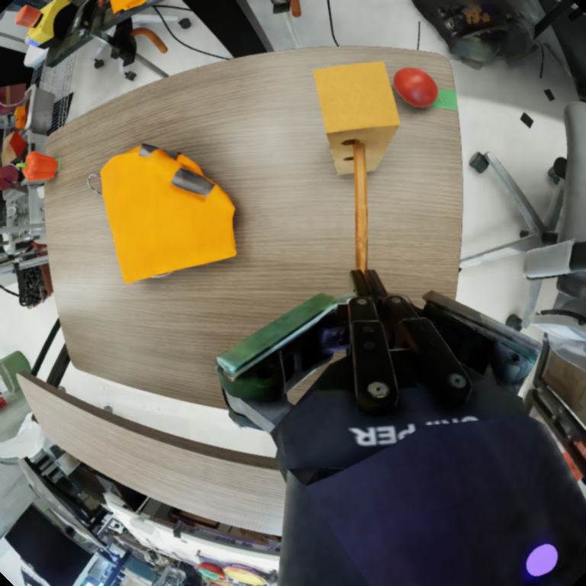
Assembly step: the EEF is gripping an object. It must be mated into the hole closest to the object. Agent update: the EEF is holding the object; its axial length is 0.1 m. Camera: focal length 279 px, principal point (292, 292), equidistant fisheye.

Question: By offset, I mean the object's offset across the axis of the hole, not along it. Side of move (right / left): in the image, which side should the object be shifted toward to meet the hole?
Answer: Left
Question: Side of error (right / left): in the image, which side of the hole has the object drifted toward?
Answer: Right
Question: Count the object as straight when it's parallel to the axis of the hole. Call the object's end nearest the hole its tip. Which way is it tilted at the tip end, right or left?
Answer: right
